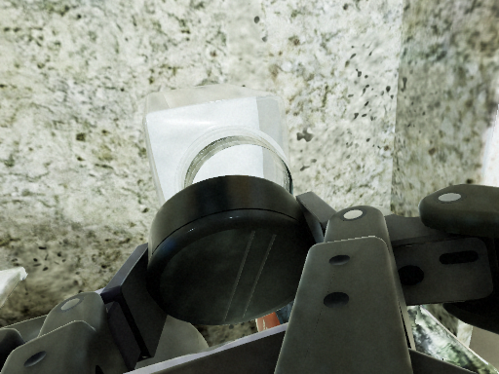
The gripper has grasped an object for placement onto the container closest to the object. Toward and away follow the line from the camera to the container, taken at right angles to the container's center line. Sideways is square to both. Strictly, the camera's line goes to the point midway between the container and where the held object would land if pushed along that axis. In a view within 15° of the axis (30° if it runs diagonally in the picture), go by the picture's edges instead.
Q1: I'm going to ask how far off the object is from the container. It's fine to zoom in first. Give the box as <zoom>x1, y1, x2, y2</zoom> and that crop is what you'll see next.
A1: <zoom>80, 90, 360, 370</zoom>
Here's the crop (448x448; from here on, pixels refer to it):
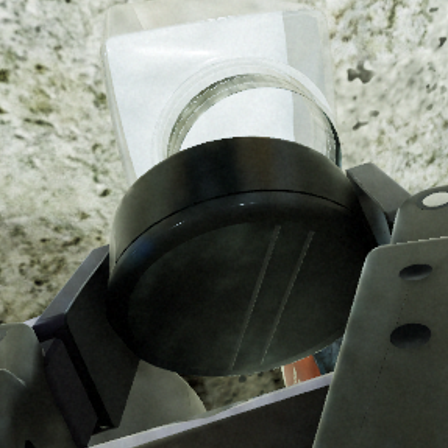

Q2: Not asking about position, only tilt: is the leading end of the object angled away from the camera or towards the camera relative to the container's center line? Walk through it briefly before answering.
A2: Leading end at (238, 232)
10 mm back along its center line: (244, 267)
If it were straight, that would be at (248, 255)
The difference has a component of 9.9 px away from the camera
At about 4.03 px/mm, that's 9.9 / 4.03 = 2.5 mm
Its rear end leans asin(2.5 / 10) = 14° that way, so its leading end points towards the camera
Final answer: towards

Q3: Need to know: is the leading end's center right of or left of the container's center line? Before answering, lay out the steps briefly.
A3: Leading end at (238, 232), container at (262, 171)
Gap along the axis ≈ 23.0 mm
Pushed straight on, it lands at (219, 192)
Its miss has a component of 47.5 px left
Scale that way ≈ 3.78 px/mm
Offset = 47.5 / 3.78 = 12.6 mm
Final answer: left

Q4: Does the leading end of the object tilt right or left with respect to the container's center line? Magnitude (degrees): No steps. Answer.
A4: right, 12 deg
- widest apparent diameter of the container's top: 182 px
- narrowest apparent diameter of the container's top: 162 px
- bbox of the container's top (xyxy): [169, 81, 346, 252]
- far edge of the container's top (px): (299, 238)
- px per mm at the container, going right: 3.7
